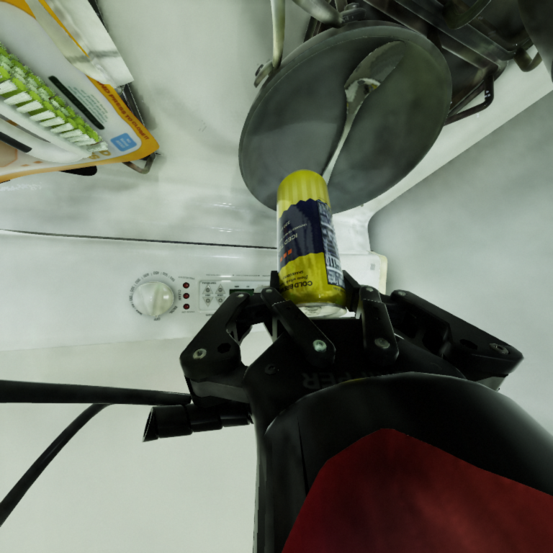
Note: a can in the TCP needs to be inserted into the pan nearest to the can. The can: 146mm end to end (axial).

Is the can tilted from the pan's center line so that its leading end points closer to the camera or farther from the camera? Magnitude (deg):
Farther, 13°
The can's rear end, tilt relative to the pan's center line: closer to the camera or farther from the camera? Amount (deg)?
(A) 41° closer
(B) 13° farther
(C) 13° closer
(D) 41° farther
C
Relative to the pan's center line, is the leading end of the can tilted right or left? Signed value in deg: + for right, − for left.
-1
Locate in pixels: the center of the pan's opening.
(329, 168)
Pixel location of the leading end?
(301, 188)
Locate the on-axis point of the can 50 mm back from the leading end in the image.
(304, 222)
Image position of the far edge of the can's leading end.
(304, 204)
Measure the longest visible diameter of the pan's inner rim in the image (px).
224 px
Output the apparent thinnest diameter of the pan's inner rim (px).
151 px
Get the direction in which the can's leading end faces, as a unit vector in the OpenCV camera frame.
[0.00, -0.91, 0.42]
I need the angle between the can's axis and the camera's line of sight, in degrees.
39°
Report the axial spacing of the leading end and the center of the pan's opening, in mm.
21.7 mm
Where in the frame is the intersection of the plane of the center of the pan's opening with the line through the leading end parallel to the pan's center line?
(299, 172)
